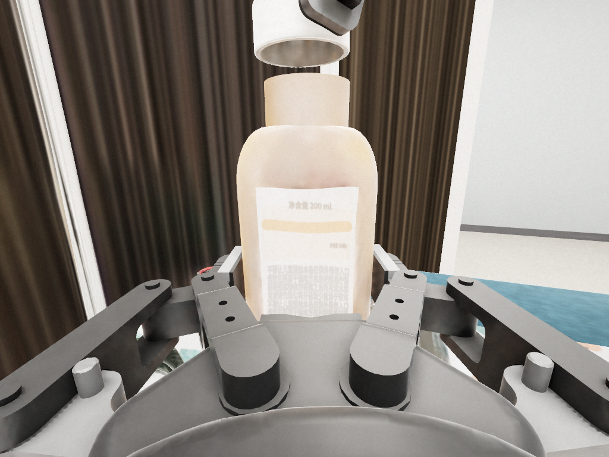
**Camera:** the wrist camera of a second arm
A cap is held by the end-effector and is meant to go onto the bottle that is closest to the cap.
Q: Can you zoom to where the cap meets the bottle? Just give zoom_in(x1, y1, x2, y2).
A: zoom_in(230, 0, 420, 190)
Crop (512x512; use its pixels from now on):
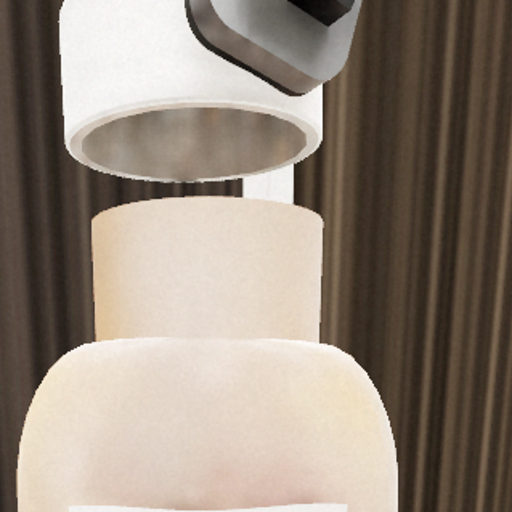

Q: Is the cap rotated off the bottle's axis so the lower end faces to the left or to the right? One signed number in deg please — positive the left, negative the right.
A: -1

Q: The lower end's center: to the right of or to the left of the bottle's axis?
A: Left

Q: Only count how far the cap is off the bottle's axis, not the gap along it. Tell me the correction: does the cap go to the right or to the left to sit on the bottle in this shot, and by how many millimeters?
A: To the right, 2.0 millimeters

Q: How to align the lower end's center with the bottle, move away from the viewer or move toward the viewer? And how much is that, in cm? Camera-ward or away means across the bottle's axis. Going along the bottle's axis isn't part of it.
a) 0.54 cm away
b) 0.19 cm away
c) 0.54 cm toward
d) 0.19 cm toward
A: c
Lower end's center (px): x=194, y=148
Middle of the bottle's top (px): x=206, y=226
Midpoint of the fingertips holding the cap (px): x=195, y=81
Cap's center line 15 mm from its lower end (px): x=191, y=40
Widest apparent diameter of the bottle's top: 231 px
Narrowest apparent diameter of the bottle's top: 54 px
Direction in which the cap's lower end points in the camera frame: [0.03, 0.96, 0.28]
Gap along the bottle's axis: 1.27 cm
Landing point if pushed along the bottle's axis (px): x=194, y=234
